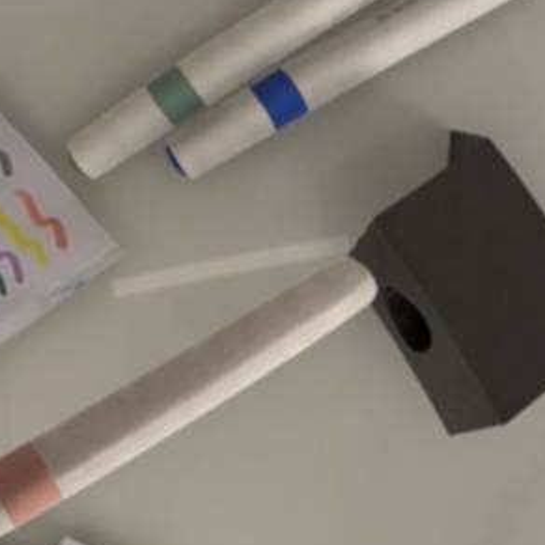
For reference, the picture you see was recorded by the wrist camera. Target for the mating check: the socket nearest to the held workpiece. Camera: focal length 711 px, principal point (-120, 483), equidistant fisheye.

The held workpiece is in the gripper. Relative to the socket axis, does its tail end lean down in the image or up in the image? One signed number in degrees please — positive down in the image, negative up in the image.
-1.0
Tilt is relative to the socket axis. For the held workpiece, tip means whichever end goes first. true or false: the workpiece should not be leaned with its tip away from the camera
true
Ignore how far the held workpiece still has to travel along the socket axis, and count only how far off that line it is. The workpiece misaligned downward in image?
No
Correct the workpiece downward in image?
Yes
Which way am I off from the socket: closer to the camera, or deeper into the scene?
Closer to the camera.
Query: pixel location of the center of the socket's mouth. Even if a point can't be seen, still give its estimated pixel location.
(407, 321)
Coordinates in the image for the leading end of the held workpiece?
(360, 278)
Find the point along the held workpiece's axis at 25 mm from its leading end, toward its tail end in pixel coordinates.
(280, 329)
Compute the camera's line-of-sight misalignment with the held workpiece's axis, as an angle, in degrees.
57.6
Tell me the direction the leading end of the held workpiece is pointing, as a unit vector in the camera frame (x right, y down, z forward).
[0.85, -0.50, -0.16]
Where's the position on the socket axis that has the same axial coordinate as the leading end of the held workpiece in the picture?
(376, 343)
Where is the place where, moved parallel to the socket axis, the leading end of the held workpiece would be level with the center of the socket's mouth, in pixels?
(393, 255)
